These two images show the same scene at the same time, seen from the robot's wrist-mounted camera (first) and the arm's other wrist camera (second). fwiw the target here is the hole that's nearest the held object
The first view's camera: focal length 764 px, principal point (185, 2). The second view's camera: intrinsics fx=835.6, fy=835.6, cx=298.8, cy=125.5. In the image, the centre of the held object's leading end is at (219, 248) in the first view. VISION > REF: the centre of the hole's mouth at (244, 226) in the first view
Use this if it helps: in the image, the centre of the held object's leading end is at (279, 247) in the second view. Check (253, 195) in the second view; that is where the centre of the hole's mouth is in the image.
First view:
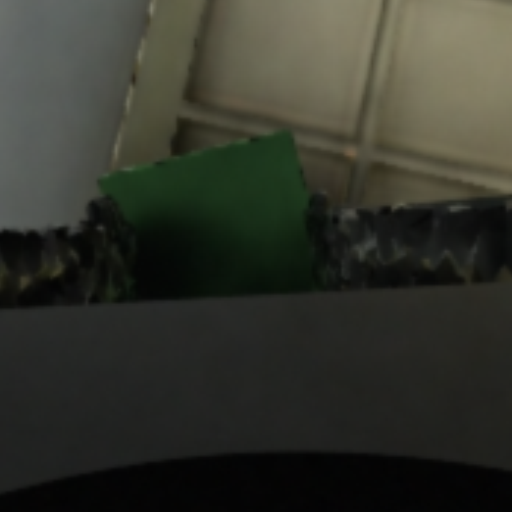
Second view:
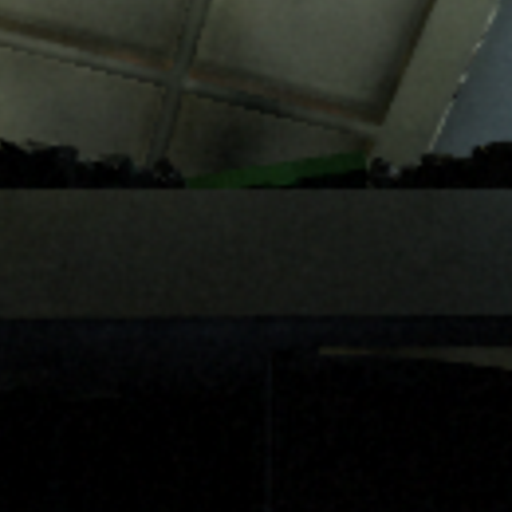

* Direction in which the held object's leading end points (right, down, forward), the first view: [0.06, 0.15, 0.99]
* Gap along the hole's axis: 13.1 mm
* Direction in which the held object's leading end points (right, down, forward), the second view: [-0.03, -0.50, 0.87]

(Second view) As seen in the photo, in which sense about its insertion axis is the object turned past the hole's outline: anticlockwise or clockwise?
anticlockwise
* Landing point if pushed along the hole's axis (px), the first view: (221, 234)

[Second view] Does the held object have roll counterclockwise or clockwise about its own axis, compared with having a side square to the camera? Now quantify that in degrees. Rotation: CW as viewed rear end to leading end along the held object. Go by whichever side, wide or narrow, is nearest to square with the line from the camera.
Counterclockwise, 10°

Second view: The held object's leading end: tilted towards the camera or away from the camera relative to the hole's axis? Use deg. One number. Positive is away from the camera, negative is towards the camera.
+1

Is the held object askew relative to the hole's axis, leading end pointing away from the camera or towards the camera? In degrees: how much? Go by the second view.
Away, 1°
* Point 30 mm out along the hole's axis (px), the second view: (249, 349)
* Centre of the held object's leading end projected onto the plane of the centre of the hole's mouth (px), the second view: (278, 189)
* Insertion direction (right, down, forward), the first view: [0.07, 0.16, 0.99]
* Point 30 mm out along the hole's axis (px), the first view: (247, 261)

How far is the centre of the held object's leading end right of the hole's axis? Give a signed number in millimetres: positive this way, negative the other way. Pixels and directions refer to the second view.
+3.6

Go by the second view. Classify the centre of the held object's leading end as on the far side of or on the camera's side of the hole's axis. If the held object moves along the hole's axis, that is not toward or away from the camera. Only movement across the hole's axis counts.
Camera's side

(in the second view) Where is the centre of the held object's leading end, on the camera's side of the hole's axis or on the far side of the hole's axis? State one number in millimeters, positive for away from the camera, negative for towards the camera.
-1.1
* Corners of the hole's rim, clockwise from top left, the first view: (176, 113), (355, 155), (317, 345), (133, 296)

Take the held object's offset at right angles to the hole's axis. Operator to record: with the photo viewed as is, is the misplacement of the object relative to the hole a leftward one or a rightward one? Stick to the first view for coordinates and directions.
Leftward

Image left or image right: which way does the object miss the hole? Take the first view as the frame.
Image left
